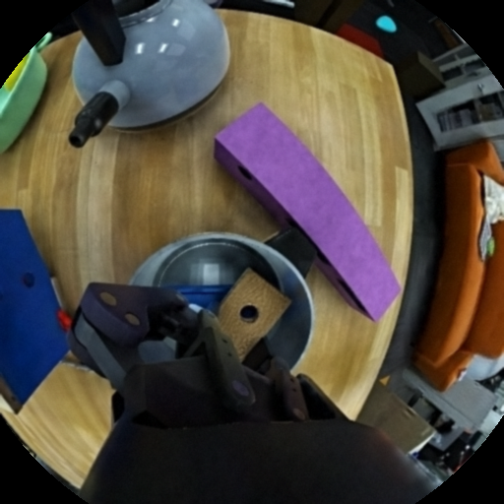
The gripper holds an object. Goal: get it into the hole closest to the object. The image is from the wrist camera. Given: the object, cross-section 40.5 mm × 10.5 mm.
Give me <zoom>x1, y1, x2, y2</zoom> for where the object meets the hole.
<zoom>150, 140, 350, 340</zoom>
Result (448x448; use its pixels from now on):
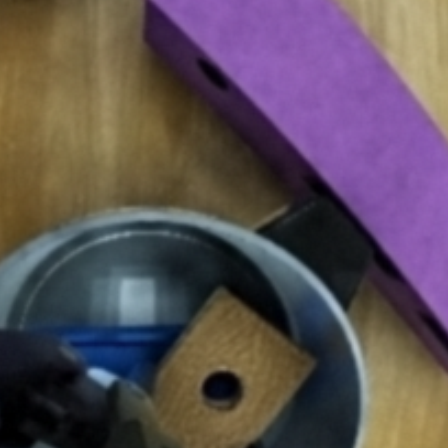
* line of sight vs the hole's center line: 75.7 deg
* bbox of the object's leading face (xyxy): [220, 284, 320, 361]
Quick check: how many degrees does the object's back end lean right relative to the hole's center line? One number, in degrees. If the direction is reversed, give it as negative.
6.7
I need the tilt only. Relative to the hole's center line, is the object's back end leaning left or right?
right
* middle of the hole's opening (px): (355, 230)
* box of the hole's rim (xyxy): [308, 183, 400, 276]
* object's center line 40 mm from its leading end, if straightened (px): (185, 407)
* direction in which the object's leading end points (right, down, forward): [0.61, -0.79, 0.06]
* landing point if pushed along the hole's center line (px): (354, 233)
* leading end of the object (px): (269, 323)
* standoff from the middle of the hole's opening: 41 mm
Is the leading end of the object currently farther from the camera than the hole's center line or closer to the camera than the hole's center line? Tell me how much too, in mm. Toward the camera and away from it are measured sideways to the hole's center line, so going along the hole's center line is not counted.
Unclear from this view: probably between 6 mm closer and 7 mm farther. I'd look again from closer, or from another side.
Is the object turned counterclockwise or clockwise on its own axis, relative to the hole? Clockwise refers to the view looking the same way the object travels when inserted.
counterclockwise
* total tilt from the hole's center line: 6.7 deg
